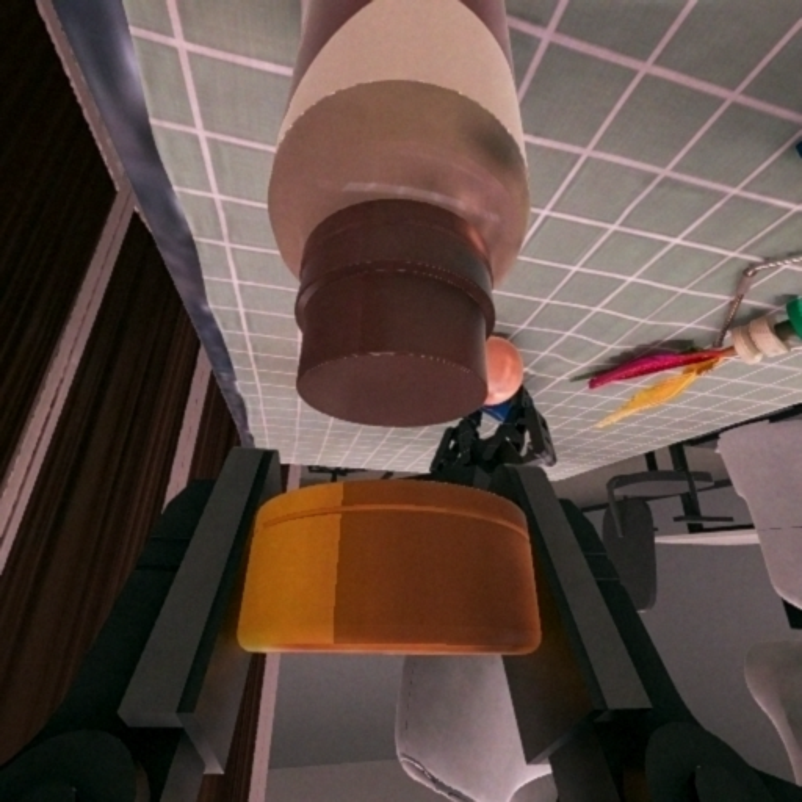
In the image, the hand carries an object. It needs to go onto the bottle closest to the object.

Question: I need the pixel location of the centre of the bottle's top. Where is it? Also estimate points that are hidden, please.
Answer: [392, 399]

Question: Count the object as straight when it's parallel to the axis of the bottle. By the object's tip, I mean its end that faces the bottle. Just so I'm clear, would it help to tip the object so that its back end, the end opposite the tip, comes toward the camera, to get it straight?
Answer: No

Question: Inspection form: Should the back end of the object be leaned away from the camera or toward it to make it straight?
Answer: The back end should be leaned 10.0° away from the camera.

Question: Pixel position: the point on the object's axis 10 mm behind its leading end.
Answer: [390, 598]

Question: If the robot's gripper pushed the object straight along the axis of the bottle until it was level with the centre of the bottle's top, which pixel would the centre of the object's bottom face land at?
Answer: [395, 391]

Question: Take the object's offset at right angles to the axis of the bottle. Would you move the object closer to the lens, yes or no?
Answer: No

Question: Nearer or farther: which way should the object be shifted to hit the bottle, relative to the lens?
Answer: Farther

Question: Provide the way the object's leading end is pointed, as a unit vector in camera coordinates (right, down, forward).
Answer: [0.01, -0.85, 0.53]

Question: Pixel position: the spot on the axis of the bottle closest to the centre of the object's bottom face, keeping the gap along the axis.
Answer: [388, 528]

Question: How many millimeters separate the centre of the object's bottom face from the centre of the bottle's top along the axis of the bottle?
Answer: 22.5 mm

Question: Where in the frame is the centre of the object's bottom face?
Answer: [392, 526]
